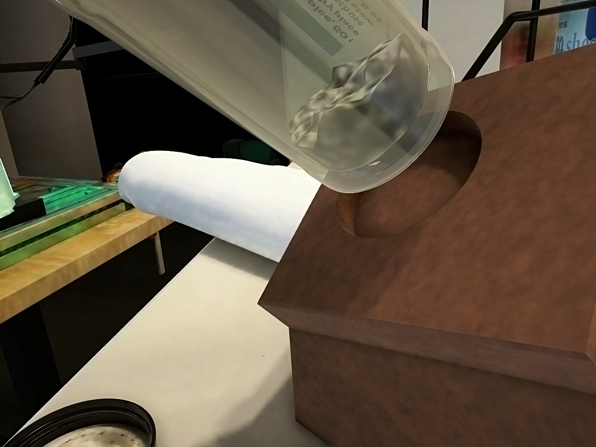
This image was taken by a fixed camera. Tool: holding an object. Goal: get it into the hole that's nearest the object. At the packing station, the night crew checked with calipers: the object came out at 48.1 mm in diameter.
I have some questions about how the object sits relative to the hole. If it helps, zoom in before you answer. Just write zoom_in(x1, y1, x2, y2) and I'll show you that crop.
zoom_in(210, 0, 580, 370)
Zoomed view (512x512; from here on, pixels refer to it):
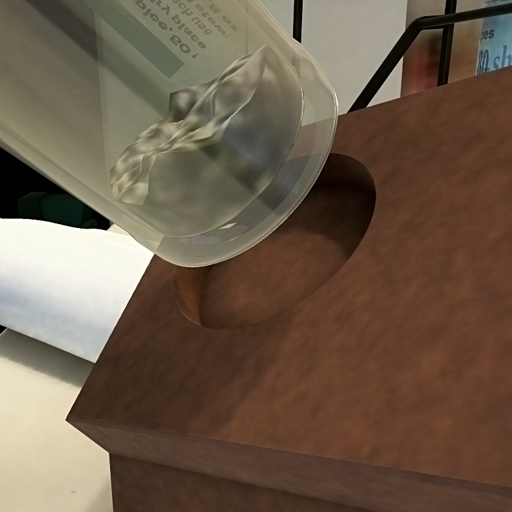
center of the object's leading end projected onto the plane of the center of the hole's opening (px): [280, 223]
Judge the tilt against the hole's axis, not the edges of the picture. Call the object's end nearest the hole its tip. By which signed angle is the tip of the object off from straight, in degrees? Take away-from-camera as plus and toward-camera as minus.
+8°
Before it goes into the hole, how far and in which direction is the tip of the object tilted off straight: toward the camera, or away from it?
8° away from the camera
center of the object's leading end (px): [235, 165]
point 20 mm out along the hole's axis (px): [214, 173]
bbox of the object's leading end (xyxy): [151, 64, 342, 269]
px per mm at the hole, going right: 4.7
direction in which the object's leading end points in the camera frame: [0.72, 0.41, 0.57]
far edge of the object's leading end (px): [195, 121]
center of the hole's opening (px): [265, 236]
